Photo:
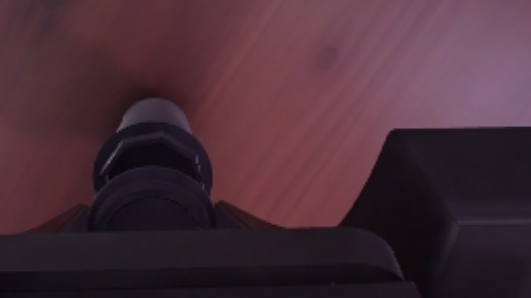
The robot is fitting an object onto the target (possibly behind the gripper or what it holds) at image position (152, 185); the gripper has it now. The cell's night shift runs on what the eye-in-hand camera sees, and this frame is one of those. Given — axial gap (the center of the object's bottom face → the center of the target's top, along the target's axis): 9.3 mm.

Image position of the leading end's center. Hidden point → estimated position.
(152, 226)
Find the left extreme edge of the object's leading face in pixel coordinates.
(86, 225)
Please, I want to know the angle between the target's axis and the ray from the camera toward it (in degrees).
29°
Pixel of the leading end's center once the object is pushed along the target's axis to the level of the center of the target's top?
(152, 207)
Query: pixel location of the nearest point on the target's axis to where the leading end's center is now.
(152, 202)
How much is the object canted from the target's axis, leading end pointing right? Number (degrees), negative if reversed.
-2
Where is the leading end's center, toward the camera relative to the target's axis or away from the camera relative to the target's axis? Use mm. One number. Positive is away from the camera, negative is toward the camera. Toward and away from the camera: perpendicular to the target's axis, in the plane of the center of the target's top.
+7
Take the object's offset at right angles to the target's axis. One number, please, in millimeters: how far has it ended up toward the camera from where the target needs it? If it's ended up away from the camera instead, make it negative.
-7 mm
